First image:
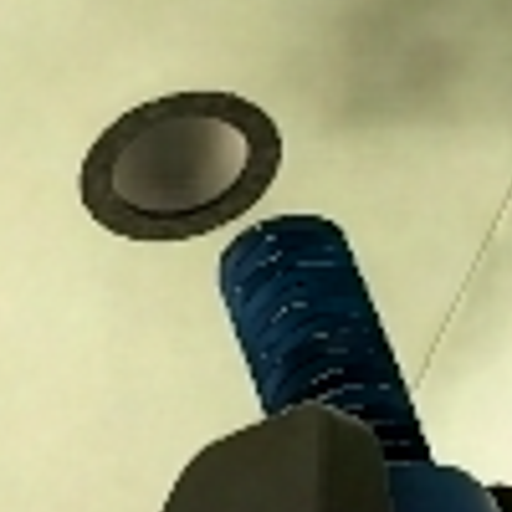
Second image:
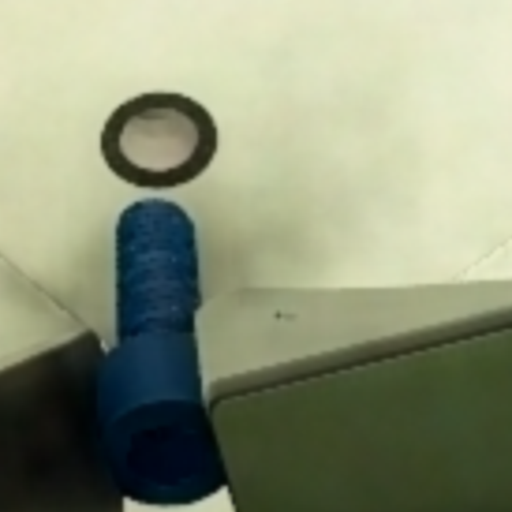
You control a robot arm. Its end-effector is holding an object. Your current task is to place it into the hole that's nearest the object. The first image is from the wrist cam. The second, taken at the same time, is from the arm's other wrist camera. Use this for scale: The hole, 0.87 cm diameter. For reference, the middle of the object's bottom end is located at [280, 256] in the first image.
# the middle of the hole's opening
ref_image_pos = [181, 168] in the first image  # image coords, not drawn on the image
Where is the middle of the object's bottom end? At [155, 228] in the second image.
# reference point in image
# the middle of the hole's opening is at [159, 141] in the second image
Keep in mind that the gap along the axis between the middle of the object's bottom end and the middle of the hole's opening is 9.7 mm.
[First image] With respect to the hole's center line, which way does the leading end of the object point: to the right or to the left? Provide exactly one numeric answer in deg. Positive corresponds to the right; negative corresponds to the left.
0
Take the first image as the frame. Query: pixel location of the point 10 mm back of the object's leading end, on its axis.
[325, 383]
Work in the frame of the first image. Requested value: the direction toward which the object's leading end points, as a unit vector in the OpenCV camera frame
[-0.27, -0.62, 0.73]
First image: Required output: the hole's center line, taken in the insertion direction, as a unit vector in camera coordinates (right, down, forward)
[-0.27, -0.62, 0.74]
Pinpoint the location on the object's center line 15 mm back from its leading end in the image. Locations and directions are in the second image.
[163, 335]
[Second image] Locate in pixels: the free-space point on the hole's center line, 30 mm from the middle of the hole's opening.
[181, 345]
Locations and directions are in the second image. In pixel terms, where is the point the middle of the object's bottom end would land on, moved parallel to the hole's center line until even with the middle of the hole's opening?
[149, 170]
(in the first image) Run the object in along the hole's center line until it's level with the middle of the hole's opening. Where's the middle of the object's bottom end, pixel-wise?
[241, 146]
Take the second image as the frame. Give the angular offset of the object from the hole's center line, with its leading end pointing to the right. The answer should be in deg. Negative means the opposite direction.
1
